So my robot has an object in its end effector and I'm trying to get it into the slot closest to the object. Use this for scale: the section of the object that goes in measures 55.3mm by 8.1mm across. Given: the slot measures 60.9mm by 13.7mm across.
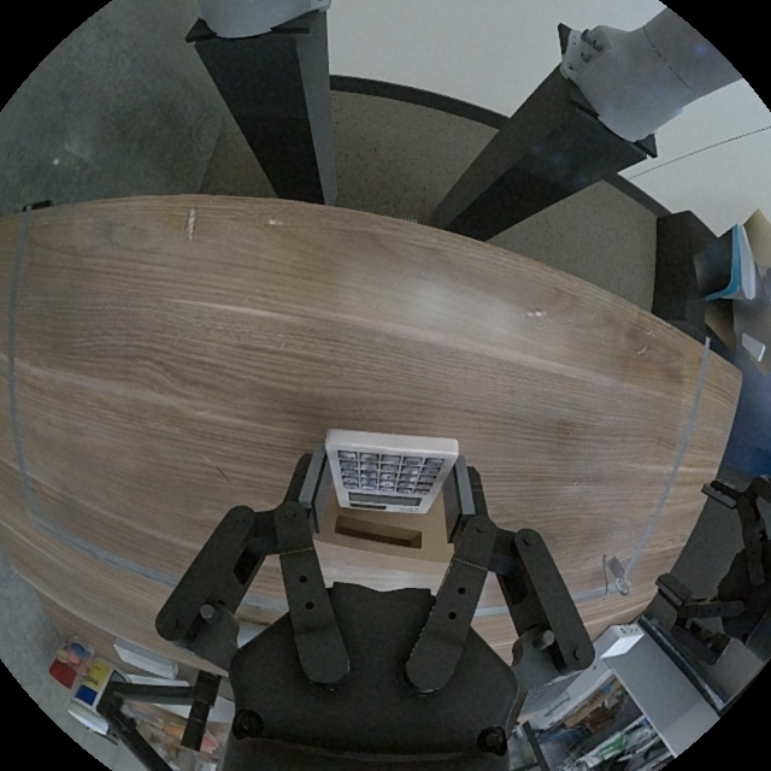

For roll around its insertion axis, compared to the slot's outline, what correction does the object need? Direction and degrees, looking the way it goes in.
Clockwise 2°
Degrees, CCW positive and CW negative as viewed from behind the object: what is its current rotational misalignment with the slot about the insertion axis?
2°
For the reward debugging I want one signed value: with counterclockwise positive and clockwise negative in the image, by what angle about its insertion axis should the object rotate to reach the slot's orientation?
-2°
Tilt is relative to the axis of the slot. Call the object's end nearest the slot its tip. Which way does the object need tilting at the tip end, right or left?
Left
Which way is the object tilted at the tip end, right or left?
Right
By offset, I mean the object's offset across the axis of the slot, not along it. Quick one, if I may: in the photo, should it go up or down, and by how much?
Down, 11.7 mm
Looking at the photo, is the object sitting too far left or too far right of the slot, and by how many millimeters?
Too far left, 4.3 mm
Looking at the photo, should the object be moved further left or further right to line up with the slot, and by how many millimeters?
Further right, 4.3 mm
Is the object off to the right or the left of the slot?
It's off to the left.
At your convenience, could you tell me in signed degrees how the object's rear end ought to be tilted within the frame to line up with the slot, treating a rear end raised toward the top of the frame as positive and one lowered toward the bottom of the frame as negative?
+7°
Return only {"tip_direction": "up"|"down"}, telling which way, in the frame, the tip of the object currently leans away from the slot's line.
{"tip_direction": "up"}
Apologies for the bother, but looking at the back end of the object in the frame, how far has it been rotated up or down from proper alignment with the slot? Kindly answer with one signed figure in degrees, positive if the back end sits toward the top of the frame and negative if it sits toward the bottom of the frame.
-7°
